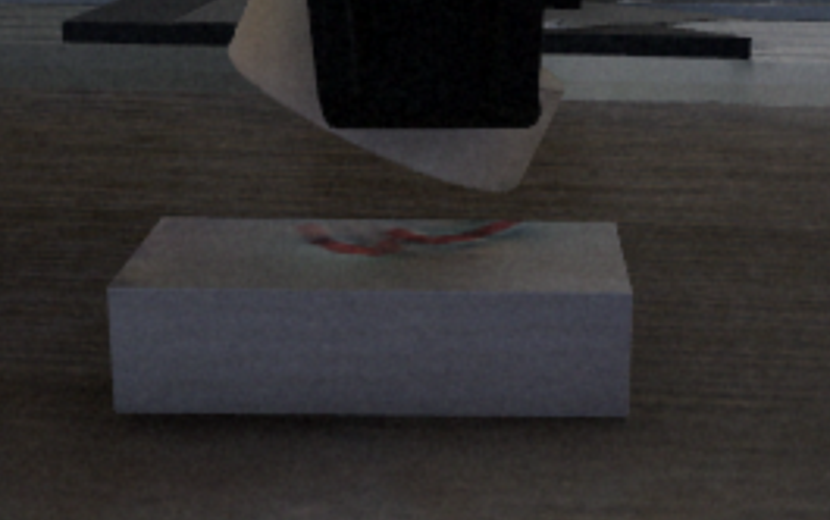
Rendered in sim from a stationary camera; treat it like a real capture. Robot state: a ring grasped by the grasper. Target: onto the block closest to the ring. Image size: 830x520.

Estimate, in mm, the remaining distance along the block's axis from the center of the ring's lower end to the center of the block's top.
13.2 mm

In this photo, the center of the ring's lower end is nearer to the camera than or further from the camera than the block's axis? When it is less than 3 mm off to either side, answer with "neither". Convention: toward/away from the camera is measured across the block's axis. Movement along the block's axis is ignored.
Further

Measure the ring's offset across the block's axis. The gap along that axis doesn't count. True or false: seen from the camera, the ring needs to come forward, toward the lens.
True

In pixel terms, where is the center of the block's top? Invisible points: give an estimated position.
(380, 251)

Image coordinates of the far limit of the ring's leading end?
(373, 89)

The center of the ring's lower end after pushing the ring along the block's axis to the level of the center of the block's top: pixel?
(375, 216)

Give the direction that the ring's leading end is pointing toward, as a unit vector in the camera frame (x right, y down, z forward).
[-0.44, 0.88, 0.18]

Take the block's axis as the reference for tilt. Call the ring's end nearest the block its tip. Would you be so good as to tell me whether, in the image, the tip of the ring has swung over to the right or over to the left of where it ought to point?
It has swung 25° over to the left.

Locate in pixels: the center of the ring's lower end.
(374, 119)

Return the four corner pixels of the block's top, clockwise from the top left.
(160, 215), (616, 220), (636, 292), (100, 287)

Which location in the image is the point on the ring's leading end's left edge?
(225, 51)
